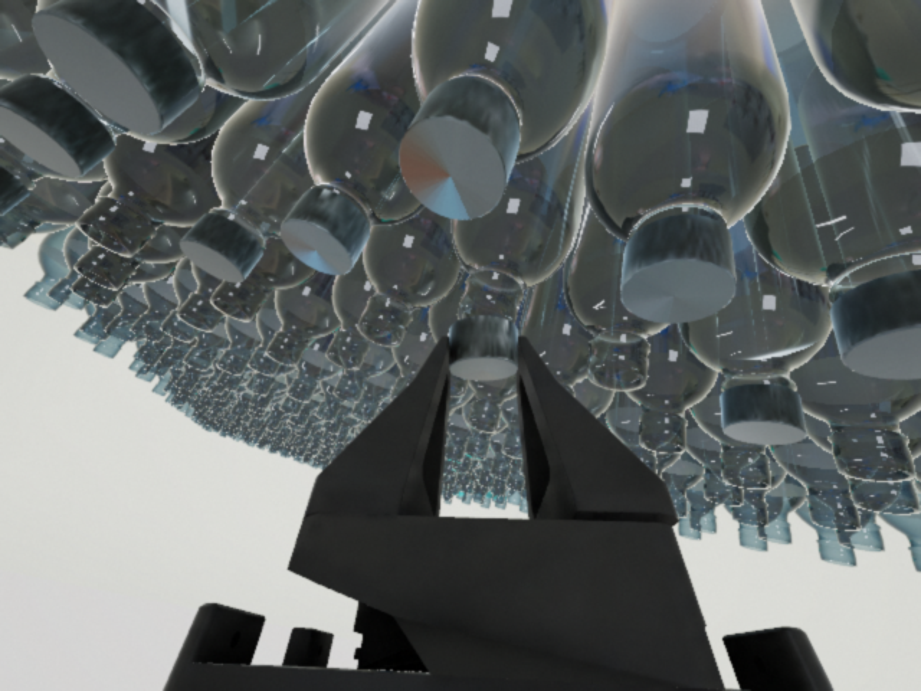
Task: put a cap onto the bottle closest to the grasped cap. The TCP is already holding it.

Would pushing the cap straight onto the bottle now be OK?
Not yet. Tilt the cap's back end 15 deg left and 4 deg closer to the camera, pivoting on its leading end. Shift the cap 0.5 mm left. Then guide it straight on.

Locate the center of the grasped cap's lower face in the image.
(483, 331)

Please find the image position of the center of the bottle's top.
(484, 322)

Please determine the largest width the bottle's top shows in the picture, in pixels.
58 px

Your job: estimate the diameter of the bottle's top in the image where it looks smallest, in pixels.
31 px

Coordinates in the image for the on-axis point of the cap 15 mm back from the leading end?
(483, 365)

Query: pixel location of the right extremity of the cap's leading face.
(516, 333)

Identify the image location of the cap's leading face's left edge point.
(449, 329)

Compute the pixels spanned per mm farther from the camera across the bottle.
1.3

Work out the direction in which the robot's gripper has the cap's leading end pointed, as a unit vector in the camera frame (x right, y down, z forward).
[0.02, -0.92, 0.40]

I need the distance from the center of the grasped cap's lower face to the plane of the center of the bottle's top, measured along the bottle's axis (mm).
4.6 mm

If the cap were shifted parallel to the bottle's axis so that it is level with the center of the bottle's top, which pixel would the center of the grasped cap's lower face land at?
(485, 322)

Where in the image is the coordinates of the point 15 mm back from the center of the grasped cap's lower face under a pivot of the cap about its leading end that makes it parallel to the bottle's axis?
(473, 362)

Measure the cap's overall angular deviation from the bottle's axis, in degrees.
16 deg
